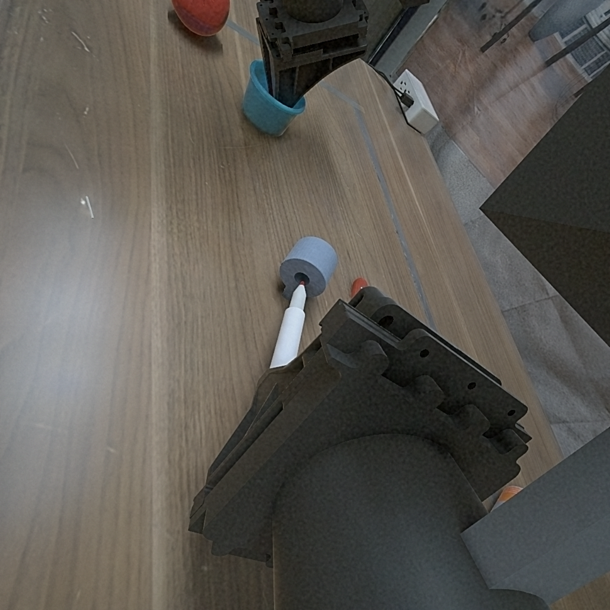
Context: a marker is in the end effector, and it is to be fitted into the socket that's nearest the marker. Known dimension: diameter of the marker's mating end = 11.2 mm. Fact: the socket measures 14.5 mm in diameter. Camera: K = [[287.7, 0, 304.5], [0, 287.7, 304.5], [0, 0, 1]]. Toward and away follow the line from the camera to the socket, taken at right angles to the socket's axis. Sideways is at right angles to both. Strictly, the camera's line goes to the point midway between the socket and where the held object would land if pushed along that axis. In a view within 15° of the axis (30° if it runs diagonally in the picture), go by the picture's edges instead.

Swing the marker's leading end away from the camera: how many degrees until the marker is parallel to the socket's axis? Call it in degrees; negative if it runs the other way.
-7
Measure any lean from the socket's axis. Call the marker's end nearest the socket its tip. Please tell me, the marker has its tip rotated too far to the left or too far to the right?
Too far to the left.
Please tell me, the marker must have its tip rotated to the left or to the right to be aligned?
To the right.
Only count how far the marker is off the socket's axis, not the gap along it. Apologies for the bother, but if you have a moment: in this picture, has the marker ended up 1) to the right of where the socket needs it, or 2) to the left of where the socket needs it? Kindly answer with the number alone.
1
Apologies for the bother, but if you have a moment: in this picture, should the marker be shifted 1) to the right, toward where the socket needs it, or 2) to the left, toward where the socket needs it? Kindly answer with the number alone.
2
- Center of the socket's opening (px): (301, 278)
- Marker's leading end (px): (302, 281)
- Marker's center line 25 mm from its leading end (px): (297, 301)
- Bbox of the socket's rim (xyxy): [294, 272, 309, 285]
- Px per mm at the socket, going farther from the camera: 0.8
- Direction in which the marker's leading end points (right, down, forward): [0.15, -0.71, 0.68]
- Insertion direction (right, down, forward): [0.37, -0.69, 0.62]
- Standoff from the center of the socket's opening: 2.1 mm
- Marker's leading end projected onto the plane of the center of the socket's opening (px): (303, 279)
